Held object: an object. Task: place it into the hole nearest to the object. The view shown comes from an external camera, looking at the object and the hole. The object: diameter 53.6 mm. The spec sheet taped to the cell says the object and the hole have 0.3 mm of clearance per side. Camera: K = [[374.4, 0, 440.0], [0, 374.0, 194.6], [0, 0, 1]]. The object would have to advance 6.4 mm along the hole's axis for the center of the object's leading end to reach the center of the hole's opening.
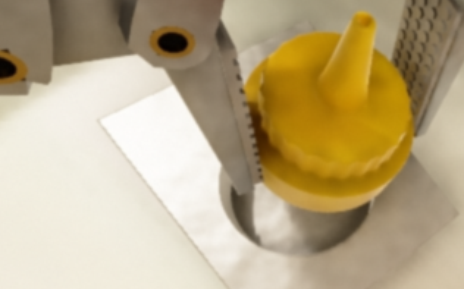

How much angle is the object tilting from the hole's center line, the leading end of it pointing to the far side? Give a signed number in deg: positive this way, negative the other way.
-2.5
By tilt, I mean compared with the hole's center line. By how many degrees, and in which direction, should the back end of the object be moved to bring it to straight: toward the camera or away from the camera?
2.5°, toward the camera
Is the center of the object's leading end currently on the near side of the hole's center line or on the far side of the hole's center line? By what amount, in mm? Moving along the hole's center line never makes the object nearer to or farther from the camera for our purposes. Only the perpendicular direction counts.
11.9 mm to the far side
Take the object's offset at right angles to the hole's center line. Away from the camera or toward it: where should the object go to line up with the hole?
Toward it
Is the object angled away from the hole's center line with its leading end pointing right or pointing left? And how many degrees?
8.3 degrees left
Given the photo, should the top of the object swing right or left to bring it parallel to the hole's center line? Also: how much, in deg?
8.3 degrees left
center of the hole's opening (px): (301, 180)
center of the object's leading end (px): (326, 141)
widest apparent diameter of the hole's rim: 158 px
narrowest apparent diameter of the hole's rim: 143 px
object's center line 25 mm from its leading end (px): (337, 108)
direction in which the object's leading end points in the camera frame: [-0.40, 0.27, 0.88]
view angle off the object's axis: 24.9 degrees
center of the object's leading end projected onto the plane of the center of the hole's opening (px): (326, 147)
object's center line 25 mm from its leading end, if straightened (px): (325, 112)
